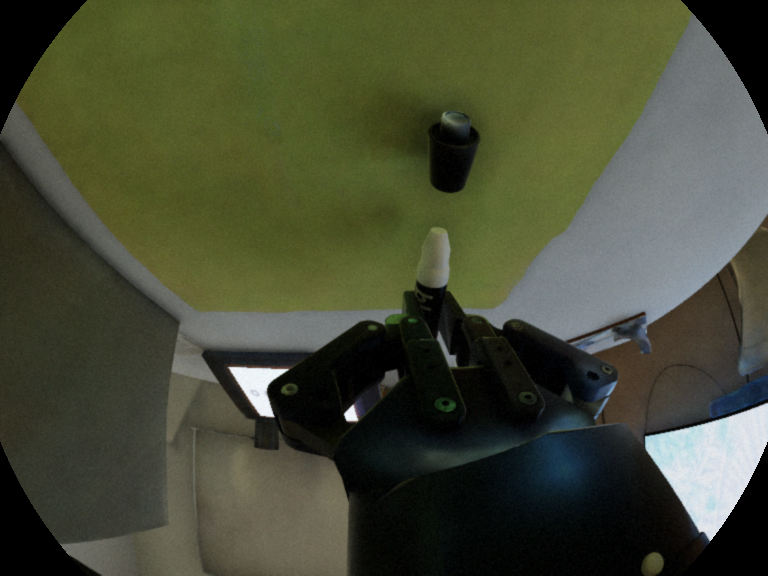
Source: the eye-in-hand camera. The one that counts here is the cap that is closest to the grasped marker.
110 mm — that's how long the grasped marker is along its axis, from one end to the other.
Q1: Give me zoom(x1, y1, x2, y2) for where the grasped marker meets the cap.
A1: zoom(360, 160, 540, 340)
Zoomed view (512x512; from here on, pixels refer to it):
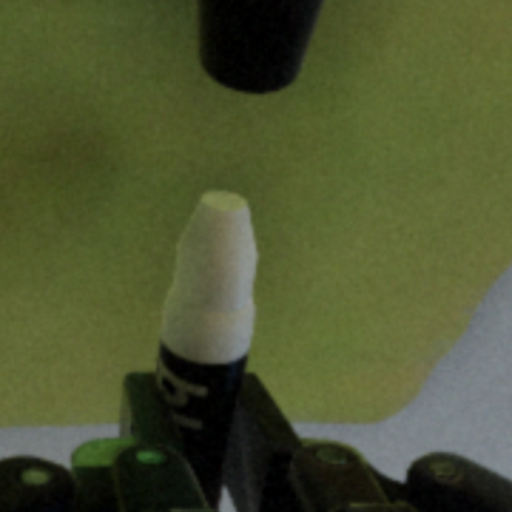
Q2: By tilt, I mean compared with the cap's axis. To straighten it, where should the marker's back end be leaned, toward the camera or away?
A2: It should be leaned away from the camera.
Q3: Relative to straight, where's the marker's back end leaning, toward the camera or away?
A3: It's leaning toward the camera.
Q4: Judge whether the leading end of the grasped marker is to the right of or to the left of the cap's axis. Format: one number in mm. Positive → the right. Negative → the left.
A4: 0
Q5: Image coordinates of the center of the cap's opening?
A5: [249, 57]
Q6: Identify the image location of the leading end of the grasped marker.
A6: [224, 200]
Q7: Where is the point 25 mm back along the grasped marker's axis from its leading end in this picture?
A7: [207, 322]
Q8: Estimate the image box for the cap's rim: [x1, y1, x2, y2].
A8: [198, 25, 299, 91]
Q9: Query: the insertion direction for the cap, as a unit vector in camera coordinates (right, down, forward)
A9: [-0.05, -0.45, -0.89]
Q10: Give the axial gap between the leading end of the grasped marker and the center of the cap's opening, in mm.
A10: 31 mm
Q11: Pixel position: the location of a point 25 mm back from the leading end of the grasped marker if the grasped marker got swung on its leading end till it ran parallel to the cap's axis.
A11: [210, 278]
